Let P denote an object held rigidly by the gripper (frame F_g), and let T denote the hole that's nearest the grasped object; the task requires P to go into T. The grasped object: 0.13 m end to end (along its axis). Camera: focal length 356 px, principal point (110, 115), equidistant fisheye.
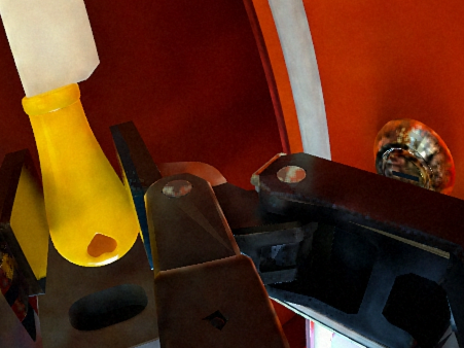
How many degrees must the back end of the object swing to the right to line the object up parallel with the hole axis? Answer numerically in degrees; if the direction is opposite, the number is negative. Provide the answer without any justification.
0
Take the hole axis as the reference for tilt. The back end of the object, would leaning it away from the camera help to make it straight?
No
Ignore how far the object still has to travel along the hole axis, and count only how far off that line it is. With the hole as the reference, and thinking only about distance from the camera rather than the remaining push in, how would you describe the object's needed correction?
Closer to the camera
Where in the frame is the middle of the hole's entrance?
(107, 306)
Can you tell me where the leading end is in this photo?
(105, 257)
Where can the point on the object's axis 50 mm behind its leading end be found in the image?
(56, 110)
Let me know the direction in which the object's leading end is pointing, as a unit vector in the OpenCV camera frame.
[0.25, 0.92, 0.30]
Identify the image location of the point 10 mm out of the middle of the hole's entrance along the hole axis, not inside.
(99, 288)
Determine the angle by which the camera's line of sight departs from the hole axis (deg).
41 deg
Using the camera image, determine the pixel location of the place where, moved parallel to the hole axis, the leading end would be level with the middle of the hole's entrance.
(118, 292)
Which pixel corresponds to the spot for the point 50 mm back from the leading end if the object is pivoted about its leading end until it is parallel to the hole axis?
(57, 112)
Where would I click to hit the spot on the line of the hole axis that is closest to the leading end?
(93, 271)
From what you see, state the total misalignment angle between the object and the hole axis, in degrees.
2 deg
